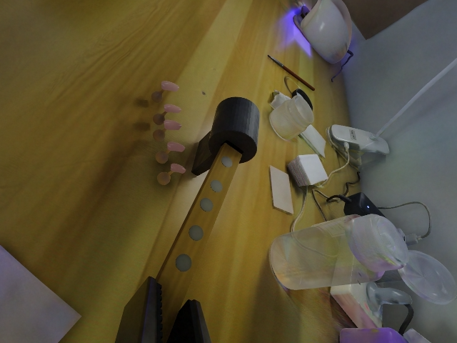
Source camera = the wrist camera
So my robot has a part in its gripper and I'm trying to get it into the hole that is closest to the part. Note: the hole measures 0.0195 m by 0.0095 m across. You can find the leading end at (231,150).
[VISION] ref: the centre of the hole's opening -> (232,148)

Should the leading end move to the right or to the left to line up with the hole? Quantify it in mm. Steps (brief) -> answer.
Leading end at (231,150), hole at (232,148)
Gap along the axis ≈ 2.3 mm
Pushed straight in, it lands at (231,148)
Its miss has a component of 0.3 px to the left
Scale that way ≈ 1.2 px/mm
Offset = 0.3 / 1.2 = 0.2 mm
So: Right, 0.2 mm
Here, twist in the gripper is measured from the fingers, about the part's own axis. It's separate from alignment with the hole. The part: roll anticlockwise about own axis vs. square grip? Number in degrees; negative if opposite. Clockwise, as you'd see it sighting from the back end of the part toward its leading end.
7
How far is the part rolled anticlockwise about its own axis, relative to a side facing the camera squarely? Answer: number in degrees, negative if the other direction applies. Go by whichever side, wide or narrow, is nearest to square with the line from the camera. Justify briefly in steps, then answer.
Across its leading end, its midline runs from (222,144) to (240,156)
Square to the camera, that would run from (221,146) to (241,155)
So it's rolled about 15° clockwise
So: -15
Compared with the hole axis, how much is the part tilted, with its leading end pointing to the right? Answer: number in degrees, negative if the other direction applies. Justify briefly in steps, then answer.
Leading end at (231,150)
50 mm back along its center line: (210,197)
If it were straight, that would be at (223,202)
The difference has a component of 13.2 px to the left
At about 1.41 px/mm, that's 13.2 / 1.41 = 9.4 mm
Its back end leans asin(9.4 / 50) = 11° that way, so its leading end points to the right
So: 11
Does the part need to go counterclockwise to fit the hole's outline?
No
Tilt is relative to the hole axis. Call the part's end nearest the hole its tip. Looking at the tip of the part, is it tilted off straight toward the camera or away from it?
Away
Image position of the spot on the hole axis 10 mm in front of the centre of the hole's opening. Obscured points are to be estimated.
(230,157)
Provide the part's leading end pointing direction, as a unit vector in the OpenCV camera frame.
[0.30, -0.71, 0.64]
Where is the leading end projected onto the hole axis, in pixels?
(231,150)
